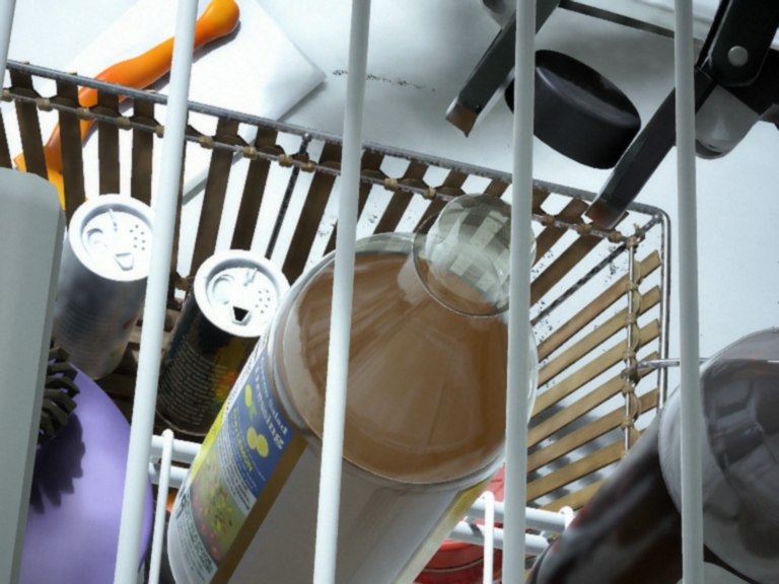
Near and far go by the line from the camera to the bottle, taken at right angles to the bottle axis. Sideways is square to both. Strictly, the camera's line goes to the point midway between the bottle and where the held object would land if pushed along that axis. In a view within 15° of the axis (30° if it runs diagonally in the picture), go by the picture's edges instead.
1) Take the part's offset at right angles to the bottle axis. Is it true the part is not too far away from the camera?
No

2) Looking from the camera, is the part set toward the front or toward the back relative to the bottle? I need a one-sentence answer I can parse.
It is set toward the back.

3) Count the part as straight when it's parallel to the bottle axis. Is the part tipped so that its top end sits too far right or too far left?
right

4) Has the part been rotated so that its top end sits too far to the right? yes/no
yes

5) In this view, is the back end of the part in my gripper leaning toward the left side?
No

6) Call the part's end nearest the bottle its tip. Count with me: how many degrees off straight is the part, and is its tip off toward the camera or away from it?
31 degrees, toward the camera.

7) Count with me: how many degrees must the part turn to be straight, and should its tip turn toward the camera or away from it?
31 degrees, away from the camera.

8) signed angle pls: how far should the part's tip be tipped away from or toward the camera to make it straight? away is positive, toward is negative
+31°
